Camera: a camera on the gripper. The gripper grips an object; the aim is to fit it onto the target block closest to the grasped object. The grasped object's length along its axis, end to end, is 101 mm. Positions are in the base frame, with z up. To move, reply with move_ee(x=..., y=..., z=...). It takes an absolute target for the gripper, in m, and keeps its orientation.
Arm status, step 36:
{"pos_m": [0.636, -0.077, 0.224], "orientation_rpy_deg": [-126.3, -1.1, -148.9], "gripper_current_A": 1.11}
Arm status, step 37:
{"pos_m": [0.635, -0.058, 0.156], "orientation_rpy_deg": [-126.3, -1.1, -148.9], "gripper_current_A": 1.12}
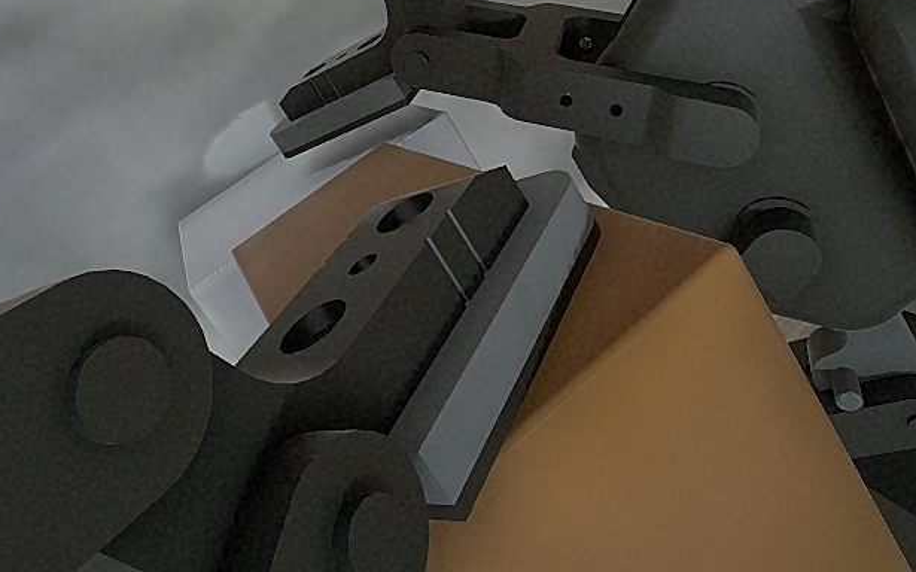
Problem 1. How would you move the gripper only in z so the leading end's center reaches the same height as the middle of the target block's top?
move_ee(x=0.635, y=-0.058, z=0.148)
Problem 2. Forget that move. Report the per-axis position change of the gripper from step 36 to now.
[-0.001, 0.019, -0.068]
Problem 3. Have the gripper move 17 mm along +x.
move_ee(x=0.652, y=-0.058, z=0.156)
